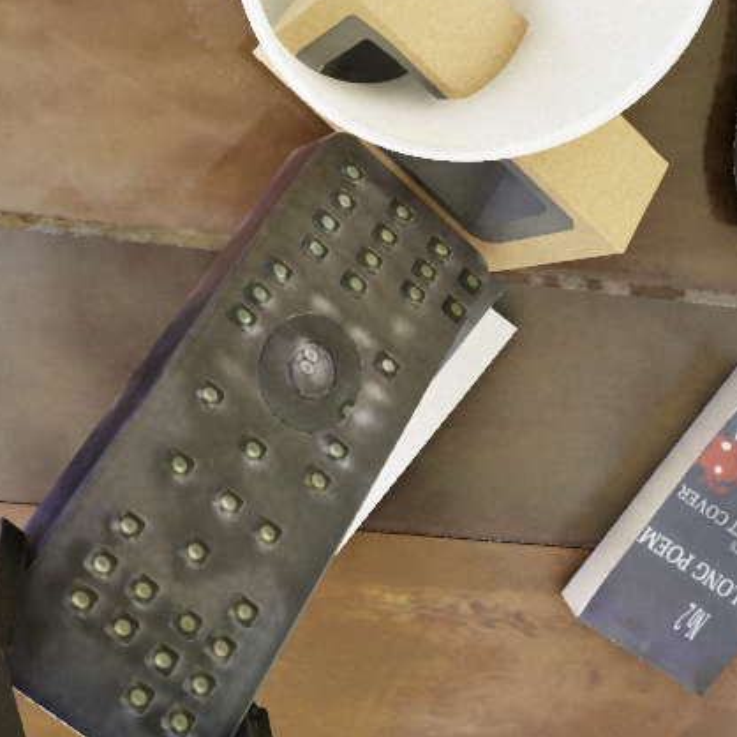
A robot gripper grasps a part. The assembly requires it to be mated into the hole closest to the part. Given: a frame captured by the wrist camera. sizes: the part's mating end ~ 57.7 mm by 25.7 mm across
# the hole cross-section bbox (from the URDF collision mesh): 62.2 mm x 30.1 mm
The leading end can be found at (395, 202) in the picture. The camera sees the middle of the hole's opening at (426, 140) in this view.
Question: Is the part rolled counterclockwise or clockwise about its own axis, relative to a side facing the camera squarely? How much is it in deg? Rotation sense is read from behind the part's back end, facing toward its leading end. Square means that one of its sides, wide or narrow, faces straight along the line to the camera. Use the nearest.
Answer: Clockwise, 23 deg
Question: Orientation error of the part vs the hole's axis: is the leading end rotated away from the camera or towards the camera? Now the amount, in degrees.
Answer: Towards, 1 deg
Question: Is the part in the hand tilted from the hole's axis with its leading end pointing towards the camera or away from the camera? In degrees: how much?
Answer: Towards, 1 deg
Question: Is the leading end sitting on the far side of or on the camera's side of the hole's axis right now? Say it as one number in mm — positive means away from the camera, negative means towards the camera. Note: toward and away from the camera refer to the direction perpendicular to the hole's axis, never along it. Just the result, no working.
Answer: +19
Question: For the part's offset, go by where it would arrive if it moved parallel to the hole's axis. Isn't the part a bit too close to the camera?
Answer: No
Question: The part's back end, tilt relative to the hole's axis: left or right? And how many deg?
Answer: Right, 1 deg
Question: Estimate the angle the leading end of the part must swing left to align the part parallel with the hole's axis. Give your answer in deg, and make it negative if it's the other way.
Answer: -1
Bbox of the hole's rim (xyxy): [309, 35, 552, 229]
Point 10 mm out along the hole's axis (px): (406, 169)
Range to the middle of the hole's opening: 22.7 cm
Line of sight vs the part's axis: 63 deg
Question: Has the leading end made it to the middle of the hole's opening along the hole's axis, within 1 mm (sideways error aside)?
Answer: No
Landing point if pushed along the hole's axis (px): (412, 176)
